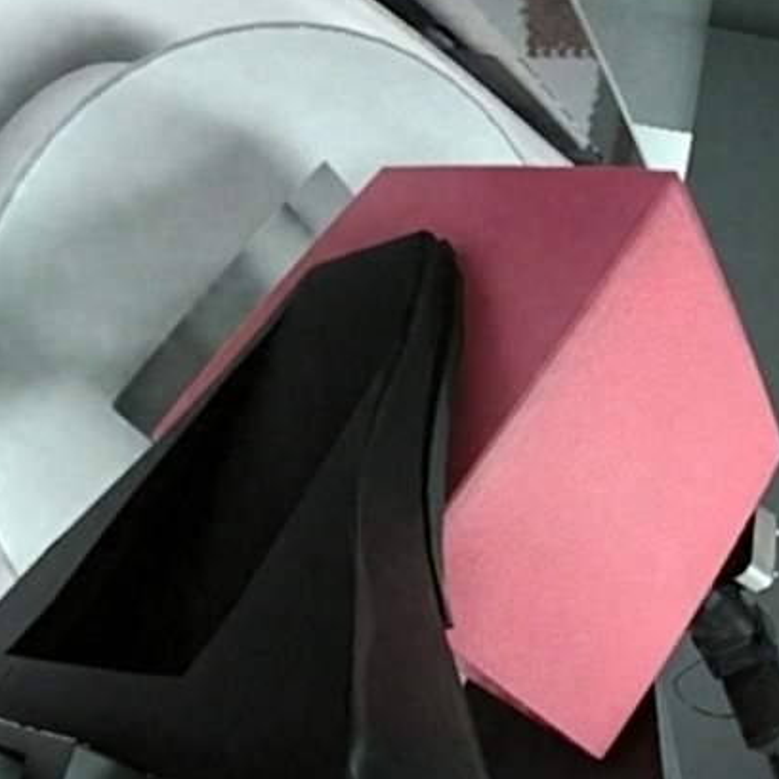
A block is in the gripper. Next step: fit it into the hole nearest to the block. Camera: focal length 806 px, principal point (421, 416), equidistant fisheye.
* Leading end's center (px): (372, 401)
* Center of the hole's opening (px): (323, 379)
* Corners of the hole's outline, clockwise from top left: (324, 158), (490, 360), (326, 582), (108, 406)
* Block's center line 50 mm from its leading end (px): (588, 476)
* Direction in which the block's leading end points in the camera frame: [-0.63, -0.22, 0.75]
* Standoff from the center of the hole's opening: 18.8 mm
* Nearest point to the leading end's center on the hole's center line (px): (374, 395)
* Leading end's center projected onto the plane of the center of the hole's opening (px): (321, 385)
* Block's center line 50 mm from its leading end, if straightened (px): (577, 465)
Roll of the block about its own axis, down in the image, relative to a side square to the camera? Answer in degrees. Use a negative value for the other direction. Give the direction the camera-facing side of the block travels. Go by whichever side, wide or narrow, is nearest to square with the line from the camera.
-23
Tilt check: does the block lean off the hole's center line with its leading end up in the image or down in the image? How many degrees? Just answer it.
Up, 1 degree
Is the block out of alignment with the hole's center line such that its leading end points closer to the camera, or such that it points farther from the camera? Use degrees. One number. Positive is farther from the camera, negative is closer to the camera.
-4
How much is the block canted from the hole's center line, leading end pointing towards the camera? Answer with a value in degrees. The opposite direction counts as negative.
4
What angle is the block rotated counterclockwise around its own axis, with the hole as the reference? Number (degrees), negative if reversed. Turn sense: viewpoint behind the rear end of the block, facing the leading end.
0
